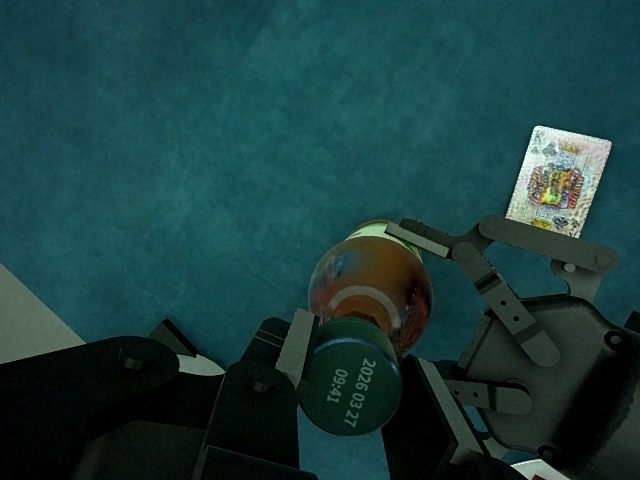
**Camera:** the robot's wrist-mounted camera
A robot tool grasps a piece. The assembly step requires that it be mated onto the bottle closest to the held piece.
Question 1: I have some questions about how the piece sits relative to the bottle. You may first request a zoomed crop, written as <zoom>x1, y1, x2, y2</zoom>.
<zoom>240, 250, 430, 440</zoom>
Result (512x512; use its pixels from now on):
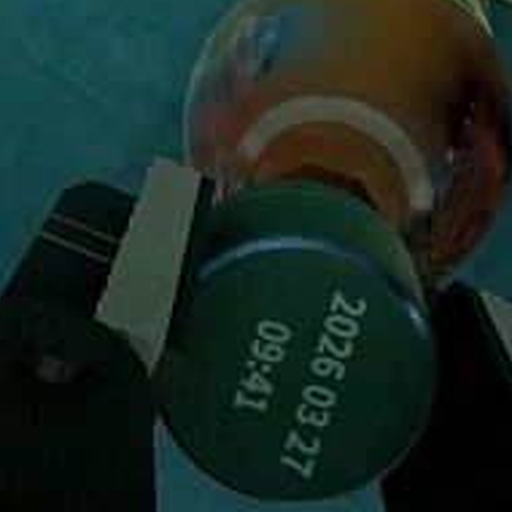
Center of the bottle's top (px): (316, 232)
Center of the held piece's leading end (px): (290, 302)
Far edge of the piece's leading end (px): (258, 417)
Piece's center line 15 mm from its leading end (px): (292, 372)
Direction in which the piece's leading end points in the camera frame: [0.07, -0.11, 0.99]
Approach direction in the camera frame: [0.21, -0.12, 0.97]
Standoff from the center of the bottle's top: 29.6 mm
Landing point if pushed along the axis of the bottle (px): (317, 208)
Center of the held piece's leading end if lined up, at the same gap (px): (288, 331)
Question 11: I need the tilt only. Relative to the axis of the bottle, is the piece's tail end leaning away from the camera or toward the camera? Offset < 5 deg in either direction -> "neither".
neither
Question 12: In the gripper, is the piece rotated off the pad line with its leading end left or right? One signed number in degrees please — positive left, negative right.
-2
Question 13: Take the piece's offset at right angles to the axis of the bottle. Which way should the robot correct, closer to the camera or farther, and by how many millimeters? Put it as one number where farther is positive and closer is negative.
+3.4 mm
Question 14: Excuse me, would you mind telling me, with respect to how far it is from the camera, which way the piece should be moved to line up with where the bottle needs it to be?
Farther from the camera
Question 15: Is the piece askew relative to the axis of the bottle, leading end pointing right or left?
Left
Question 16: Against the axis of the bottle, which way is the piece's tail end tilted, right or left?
Right
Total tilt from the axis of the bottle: 8 deg
